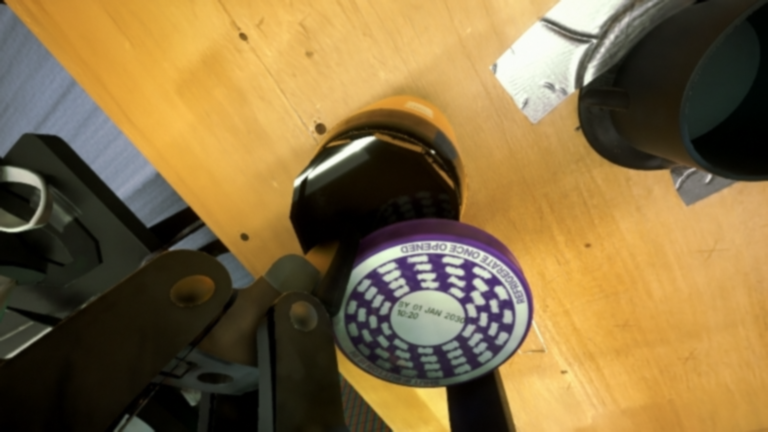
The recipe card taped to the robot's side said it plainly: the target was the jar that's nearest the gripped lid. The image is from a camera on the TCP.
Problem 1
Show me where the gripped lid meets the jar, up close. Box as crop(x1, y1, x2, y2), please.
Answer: crop(200, 2, 630, 432)
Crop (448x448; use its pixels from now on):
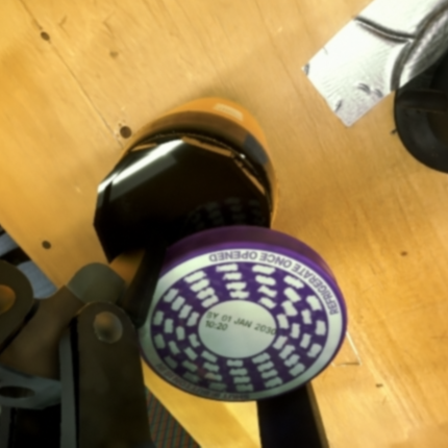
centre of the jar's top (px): (179, 233)
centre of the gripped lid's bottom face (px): (234, 314)
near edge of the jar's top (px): (190, 142)
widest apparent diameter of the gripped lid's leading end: 205 px
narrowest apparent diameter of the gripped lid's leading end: 157 px
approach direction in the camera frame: [0.15, -0.43, 0.89]
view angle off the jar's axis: 30 deg
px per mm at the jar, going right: 3.0
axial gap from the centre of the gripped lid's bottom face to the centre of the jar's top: 9.1 mm
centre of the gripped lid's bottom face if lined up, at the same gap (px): (173, 246)
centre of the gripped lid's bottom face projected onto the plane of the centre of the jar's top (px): (235, 297)
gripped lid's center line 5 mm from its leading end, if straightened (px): (234, 325)

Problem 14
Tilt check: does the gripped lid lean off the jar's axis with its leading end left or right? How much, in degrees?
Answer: left, 7 deg

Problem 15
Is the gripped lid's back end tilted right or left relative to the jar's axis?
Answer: right

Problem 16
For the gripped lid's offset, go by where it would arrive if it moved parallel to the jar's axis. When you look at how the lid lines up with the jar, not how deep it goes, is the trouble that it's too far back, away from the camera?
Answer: Yes

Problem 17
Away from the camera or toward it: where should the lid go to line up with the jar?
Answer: Toward it
